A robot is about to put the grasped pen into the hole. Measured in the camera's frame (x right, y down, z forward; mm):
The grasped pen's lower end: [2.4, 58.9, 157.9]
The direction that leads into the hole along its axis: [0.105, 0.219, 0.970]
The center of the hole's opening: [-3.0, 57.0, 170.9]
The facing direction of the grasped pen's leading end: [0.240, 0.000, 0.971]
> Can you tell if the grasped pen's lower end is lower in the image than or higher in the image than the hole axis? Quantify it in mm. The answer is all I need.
lower, 4.7 mm

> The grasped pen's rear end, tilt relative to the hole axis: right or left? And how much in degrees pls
left, 8.0°

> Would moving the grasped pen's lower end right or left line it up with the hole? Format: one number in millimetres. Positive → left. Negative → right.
6.7

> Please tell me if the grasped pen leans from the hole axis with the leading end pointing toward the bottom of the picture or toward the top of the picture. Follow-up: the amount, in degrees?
up, 12.3°
